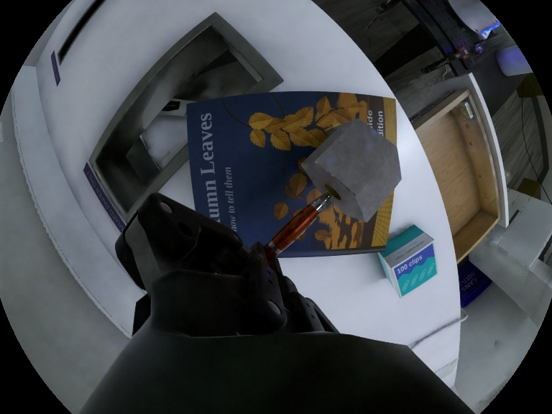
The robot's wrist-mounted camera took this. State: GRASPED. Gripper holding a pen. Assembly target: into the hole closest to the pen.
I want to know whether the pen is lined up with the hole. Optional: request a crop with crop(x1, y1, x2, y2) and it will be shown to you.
crop(270, 160, 370, 260)
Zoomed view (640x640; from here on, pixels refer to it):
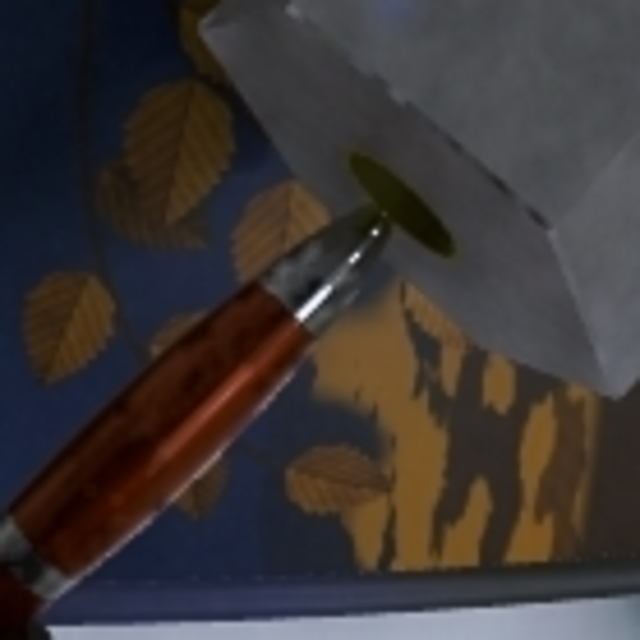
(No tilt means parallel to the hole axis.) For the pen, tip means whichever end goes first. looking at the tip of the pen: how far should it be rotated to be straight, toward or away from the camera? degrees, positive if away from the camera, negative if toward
+7.9°
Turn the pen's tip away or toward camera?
away
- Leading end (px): [383, 213]
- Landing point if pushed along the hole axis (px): [387, 208]
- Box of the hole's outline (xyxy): [348, 153, 454, 256]
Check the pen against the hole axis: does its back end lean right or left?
Left
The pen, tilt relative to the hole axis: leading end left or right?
Right
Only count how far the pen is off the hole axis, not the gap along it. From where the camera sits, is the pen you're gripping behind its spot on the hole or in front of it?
Behind
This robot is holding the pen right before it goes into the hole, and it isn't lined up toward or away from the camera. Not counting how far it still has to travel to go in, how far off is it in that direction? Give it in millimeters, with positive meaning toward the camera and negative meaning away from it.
-5.4 mm
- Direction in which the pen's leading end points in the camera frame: [0.70, -0.70, -0.14]
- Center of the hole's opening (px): [401, 205]
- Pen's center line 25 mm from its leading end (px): [222, 370]
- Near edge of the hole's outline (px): [414, 191]
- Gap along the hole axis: 0.6 mm
